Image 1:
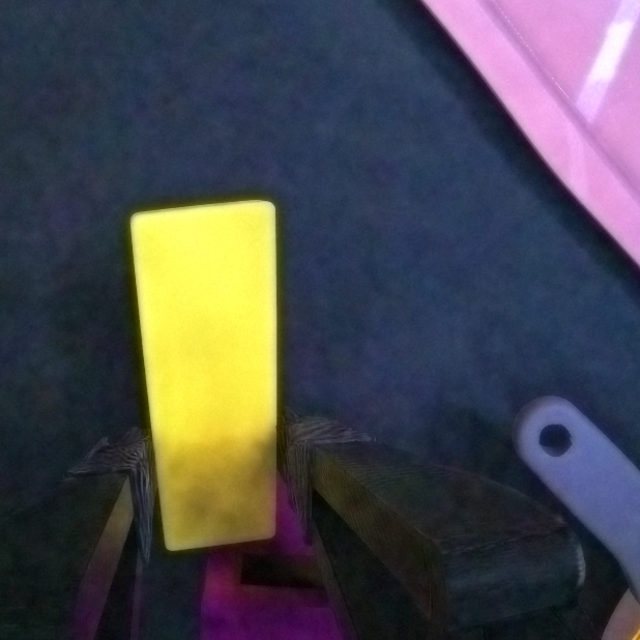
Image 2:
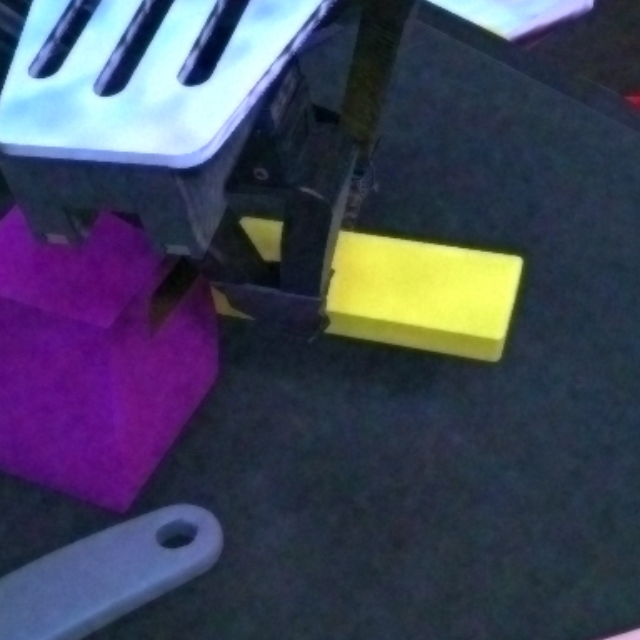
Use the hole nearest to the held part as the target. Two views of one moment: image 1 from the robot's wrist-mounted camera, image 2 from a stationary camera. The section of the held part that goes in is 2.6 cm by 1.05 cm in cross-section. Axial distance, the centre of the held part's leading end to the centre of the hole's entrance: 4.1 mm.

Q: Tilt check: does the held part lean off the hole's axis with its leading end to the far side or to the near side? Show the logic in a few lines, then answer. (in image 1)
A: If it were straight, the held part would be seen about 57° from end-on
It's seen about 52° from end-on
Its back end leans 57 - 52 = 5° to the near side, so its leading end points to the far side
Answer: far side
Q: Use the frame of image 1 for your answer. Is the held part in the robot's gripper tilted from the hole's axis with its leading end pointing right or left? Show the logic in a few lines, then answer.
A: Leading end at (218, 534)
50 mm back along its center line: (206, 334)
If it were straight, that would be at (225, 328)
The difference has a component of 17.4 px left
At about 4.91 px/mm, that's 17.4 / 4.91 = 3.5 mm
Its back end leans asin(3.5 / 50) = 4° that way, so its leading end points right
Answer: right
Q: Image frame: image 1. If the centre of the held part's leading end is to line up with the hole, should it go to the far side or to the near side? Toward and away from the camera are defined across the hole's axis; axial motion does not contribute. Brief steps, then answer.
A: Image 1: leading end at (218, 534), hole at (301, 571)
Image 2: leading end at (227, 263), hole at (177, 282)
Let g be the gap along the axis, d the offset away from image 1's camera, and s the offset to the right in image 1
s ≈ -20.1 mm
In image 1 it looks 6.5 mm out along the axis: 0.81 g + 0.58 d + 0.05 s = 6.5
In image 2 it looks -8.5 mm across the axis (down is positive): 0.73 d + 0.68 s = -8.5
Solving: g = 4.2 mm, d = 7.1 mm
Answer: near side
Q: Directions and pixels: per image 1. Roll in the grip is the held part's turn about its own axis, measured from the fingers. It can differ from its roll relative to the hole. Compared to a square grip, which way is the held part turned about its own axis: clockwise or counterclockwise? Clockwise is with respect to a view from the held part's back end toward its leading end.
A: counterclockwise
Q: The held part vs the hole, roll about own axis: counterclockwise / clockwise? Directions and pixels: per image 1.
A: counterclockwise
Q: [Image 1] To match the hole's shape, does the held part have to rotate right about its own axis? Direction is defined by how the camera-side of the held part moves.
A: no
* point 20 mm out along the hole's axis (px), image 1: (310, 496)
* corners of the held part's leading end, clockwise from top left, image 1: (163, 527), (267, 514), (275, 540), (166, 553)
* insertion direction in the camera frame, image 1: [-0.03, 0.91, 0.40]
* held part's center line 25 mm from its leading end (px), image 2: (317, 278)
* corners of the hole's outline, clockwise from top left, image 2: (201, 232), (202, 269), (153, 334), (150, 297)
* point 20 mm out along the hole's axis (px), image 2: (250, 304)
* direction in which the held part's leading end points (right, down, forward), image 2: [-0.94, -0.17, 0.29]
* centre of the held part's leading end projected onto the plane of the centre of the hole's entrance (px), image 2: (213, 259)
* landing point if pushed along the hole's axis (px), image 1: (217, 548)
